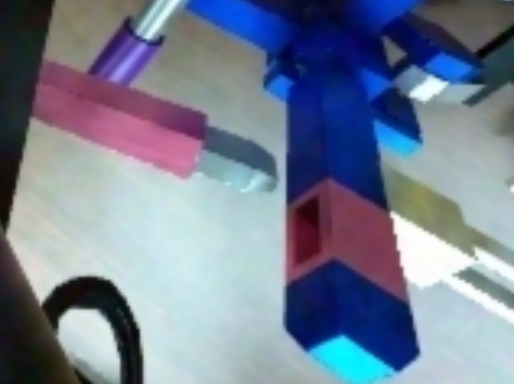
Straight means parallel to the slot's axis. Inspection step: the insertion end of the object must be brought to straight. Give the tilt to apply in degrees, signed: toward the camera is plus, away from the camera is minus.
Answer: -7°

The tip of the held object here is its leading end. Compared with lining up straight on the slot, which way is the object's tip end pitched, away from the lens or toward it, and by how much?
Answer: Toward the lens, 7°

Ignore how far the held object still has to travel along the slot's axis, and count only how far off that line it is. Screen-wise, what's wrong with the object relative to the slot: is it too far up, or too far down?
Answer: It's too far up on the screen.

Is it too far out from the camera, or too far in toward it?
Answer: Too far in toward the camera, 2.2 mm.

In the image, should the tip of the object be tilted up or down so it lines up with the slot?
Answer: down
